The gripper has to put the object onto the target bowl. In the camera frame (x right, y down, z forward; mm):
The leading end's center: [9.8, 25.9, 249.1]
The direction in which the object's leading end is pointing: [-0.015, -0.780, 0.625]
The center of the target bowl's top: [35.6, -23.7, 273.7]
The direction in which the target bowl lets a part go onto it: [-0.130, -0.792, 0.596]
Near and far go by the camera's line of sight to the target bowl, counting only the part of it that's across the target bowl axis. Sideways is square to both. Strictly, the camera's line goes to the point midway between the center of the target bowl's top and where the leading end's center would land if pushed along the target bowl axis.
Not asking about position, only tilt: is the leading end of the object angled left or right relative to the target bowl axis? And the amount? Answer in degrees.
6 degrees right
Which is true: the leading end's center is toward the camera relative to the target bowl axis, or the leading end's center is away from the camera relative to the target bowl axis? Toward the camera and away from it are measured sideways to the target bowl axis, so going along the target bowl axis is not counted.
Away
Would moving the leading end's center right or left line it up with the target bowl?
Right
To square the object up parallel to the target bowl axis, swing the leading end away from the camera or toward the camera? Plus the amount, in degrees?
3 degrees toward
